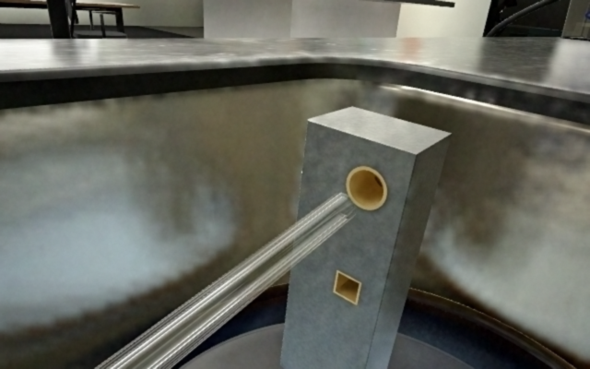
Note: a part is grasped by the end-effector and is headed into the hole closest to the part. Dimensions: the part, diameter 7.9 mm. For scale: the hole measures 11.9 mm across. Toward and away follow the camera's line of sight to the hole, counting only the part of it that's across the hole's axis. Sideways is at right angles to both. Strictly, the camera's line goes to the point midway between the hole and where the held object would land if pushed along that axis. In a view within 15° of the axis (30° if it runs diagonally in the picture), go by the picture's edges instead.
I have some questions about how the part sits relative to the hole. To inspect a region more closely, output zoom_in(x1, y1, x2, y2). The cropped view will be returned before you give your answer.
zoom_in(310, 130, 460, 280)
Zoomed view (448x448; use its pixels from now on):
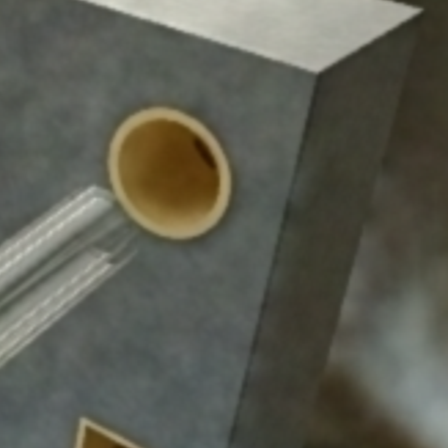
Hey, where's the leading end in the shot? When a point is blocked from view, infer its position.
(103, 224)
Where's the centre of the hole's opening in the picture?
(167, 174)
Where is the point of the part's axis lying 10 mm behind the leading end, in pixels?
(38, 275)
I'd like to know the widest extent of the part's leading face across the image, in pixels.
87 px
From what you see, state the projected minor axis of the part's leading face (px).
60 px
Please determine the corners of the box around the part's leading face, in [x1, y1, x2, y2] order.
[68, 185, 140, 262]
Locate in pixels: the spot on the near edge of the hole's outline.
(209, 148)
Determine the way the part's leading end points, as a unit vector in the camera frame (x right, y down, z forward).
[0.65, -0.40, 0.65]
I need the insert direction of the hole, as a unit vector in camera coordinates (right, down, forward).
[0.61, -0.29, 0.74]
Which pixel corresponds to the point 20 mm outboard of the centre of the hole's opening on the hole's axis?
(62, 238)
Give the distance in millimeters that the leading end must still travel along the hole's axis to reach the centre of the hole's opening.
18 mm
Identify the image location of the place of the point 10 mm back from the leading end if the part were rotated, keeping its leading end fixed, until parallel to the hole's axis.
(42, 262)
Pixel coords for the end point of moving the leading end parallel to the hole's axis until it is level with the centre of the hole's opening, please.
(194, 168)
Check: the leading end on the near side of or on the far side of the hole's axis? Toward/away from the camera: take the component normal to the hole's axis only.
Near side
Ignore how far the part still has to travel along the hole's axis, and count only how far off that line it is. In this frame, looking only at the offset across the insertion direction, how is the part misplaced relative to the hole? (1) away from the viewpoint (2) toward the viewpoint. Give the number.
2
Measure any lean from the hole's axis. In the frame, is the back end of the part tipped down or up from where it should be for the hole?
down
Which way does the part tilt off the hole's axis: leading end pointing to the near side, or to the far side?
Near side
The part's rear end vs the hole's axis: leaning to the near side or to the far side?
Far side
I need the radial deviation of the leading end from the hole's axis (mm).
3 mm
